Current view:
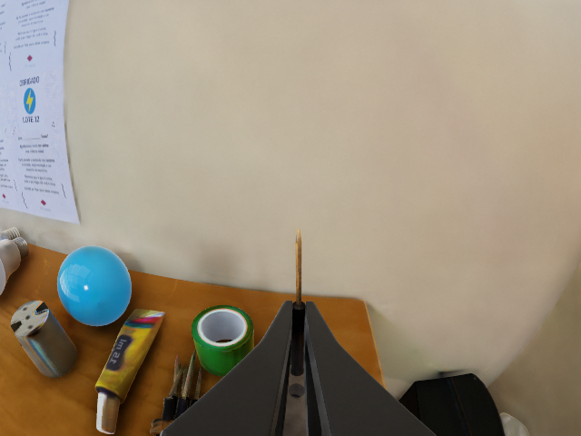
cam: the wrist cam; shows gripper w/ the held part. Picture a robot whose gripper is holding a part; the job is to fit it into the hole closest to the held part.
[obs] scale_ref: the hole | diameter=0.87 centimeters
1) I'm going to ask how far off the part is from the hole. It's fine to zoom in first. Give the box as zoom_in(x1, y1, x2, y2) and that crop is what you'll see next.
zoom_in(250, 320, 350, 420)
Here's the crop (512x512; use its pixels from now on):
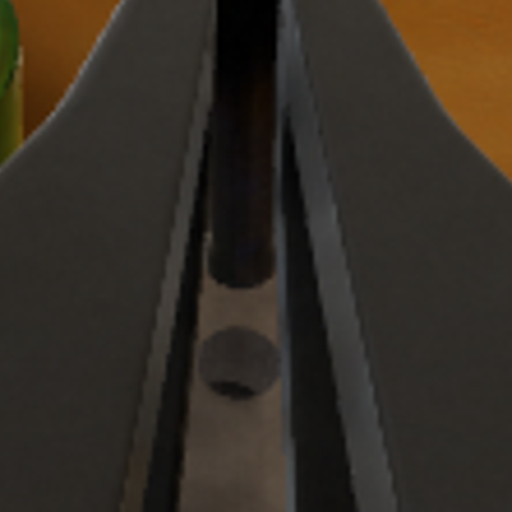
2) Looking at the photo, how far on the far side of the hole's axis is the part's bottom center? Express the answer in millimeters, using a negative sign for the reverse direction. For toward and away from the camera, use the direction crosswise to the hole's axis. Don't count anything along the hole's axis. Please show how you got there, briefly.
Bottom at (241, 264), hole at (238, 362)
Gap along the axis ≈ 11.5 mm
Pushed straight in, it lands at (230, 317)
Its miss has a component of 42.9 px away from the camera
Scale that way ≈ 8.02 px/mm
Offset = 42.9 / 8.02 = 5.3 mm
Answer: 5.3
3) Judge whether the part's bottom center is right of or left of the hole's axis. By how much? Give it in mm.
Left, 1.9 mm
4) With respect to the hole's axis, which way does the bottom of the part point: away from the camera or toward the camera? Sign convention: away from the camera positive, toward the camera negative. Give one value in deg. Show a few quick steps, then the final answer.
If it were straight, the part would be seen about 31° from end-on
It's seen about 35° from end-on
Its rear end leans 35 - 31 = 4° away from the camera, so its bottom points toward the camera
Answer: -4
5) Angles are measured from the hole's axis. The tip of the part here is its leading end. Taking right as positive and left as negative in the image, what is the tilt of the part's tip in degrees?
6°
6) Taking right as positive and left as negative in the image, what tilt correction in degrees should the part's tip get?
-6°
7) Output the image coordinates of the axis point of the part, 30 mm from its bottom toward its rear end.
(245, 64)
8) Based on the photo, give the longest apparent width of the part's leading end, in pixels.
74 px
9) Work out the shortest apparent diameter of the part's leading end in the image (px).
57 px
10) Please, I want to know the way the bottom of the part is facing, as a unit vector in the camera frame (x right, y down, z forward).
[0.00, 0.93, 0.37]
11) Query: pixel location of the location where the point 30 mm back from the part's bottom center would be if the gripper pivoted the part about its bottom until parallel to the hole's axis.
(276, 86)
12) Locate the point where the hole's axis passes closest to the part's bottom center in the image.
(250, 312)
